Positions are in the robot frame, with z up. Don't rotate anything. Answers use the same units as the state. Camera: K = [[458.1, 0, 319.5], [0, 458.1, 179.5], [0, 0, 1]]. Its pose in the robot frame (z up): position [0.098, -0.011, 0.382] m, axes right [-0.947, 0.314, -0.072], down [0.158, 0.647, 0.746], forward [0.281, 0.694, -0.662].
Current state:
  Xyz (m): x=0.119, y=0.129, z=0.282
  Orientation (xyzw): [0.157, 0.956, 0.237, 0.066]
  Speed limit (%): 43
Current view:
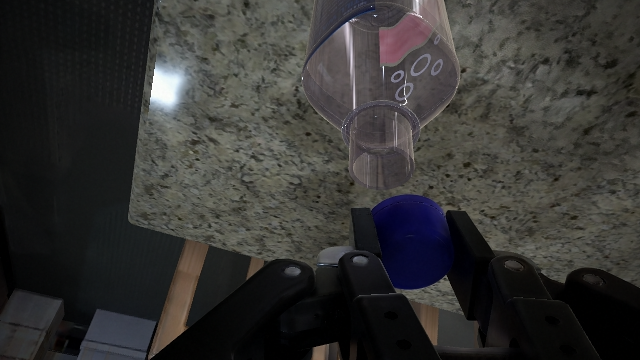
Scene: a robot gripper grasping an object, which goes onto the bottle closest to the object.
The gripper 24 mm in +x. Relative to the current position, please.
x=0.024, y=0.000, z=0.000

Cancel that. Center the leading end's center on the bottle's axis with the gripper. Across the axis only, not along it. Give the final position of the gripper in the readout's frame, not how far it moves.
x=0.125, y=0.118, z=0.282
